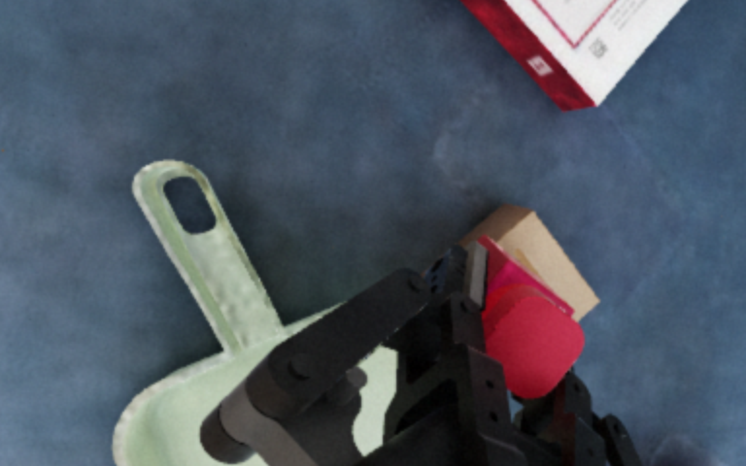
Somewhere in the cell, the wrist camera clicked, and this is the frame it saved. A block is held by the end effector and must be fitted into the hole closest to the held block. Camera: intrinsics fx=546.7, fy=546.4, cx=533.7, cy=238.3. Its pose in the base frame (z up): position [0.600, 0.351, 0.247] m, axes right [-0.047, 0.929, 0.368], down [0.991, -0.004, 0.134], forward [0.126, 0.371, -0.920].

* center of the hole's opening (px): (512, 301)
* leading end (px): (488, 288)
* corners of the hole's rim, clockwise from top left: (458, 300), (518, 247), (561, 303), (505, 354)
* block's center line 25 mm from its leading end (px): (504, 309)
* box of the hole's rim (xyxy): [458, 247, 561, 354]
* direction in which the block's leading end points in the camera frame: [-0.30, -0.23, 0.93]
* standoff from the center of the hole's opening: 5.6 mm
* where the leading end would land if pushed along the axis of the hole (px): (484, 285)
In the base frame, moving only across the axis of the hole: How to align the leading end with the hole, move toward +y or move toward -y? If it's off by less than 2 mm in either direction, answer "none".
+y
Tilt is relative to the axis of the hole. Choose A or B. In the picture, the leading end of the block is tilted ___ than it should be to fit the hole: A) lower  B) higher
B
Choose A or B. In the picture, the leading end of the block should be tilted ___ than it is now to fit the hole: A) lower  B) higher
A
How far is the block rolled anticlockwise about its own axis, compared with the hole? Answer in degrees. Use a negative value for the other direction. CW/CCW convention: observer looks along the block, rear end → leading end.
13
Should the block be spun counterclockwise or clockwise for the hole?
Clockwise
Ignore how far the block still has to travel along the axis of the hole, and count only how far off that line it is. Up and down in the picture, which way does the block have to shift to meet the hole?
Down
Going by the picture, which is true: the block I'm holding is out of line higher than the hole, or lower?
higher
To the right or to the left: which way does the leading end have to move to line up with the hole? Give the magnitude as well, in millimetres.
11.9 mm right
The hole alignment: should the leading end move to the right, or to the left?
right
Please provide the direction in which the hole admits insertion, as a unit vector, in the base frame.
[0.00, 0.00, -1.00]
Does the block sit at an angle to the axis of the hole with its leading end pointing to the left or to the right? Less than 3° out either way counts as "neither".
right
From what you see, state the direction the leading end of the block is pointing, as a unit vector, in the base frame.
[-0.09, 0.06, -0.99]
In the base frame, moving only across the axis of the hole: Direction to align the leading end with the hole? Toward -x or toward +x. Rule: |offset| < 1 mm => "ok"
+x
